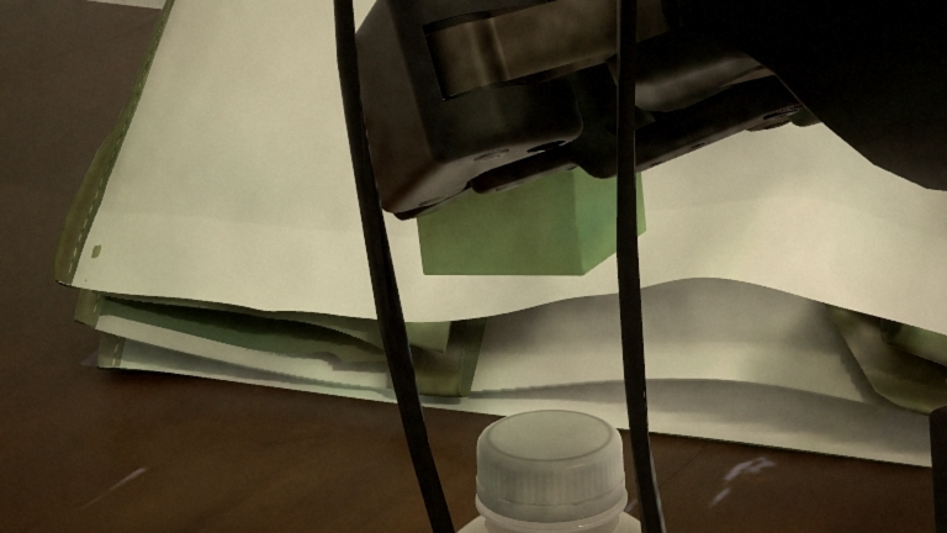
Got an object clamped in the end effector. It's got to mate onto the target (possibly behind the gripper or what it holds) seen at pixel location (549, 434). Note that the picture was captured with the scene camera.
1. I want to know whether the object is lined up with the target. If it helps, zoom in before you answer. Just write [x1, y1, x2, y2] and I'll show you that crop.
[370, 133, 770, 533]
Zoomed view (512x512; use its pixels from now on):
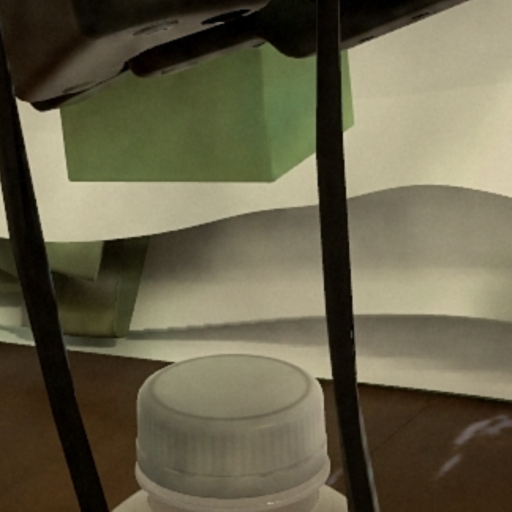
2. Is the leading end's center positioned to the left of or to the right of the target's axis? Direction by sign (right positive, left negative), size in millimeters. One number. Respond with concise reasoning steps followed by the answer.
Leading end at [213, 153], target at [229, 386]
Gap along the axis ≈ 37.4 mm
Pushed straight on, it lands at [221, 391]
Its miss has a component of 9.0 px left
Scale that way ≈ 6.75 px/mm
Offset = 9.0 / 6.75 = 1.3 mm
Answer: -1.3
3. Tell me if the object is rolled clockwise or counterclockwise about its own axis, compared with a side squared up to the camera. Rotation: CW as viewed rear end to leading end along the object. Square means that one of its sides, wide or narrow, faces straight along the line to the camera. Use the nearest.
Clockwise
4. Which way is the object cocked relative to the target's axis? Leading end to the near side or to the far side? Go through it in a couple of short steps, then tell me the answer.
Leading end at [213, 153]
10 mm back along its center line: [206, 86]
If it were straight, that would be at [211, 87]
The difference has a component of 2.3 px to the far side
At about 2.22 px/mm, that's 2.3 / 2.22 = 1.0 mm
Its rear end leans asin(1.0 / 10) = 6° that way, so its leading end points to the near side
Answer: Near side
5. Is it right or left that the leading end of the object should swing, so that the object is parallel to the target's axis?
Left
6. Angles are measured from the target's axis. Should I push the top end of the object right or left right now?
Right
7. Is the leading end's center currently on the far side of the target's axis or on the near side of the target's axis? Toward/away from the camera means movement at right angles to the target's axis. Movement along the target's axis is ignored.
Near side
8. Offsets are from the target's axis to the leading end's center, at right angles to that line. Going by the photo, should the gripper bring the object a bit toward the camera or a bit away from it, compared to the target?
A bit away from the camera, 1.7 mm.
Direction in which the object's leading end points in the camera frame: [0.11, 0.96, 0.24]
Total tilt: 7°
